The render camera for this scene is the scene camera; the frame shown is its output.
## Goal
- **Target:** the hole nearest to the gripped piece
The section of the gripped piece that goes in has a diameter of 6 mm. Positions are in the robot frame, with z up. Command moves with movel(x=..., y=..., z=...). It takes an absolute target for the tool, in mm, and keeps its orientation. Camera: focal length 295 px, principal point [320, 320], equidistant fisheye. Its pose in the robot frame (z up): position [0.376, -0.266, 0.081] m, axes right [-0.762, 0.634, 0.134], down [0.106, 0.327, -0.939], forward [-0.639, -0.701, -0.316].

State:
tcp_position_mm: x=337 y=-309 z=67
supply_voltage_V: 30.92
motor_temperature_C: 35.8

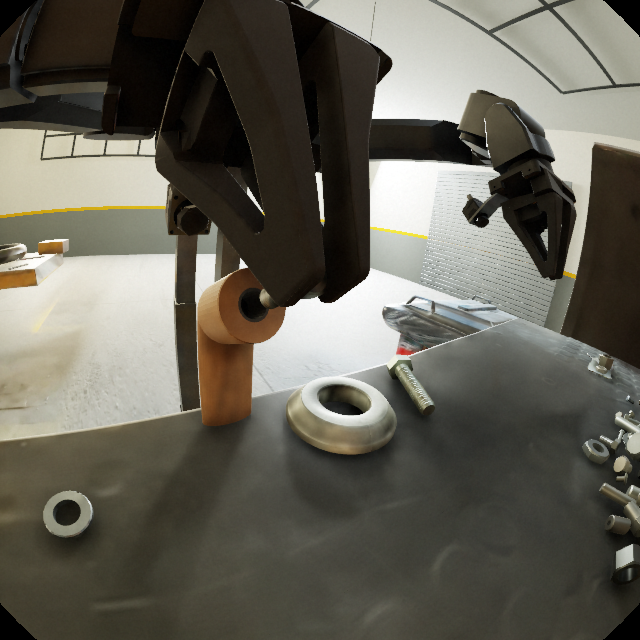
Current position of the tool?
x=337 y=-309 z=67
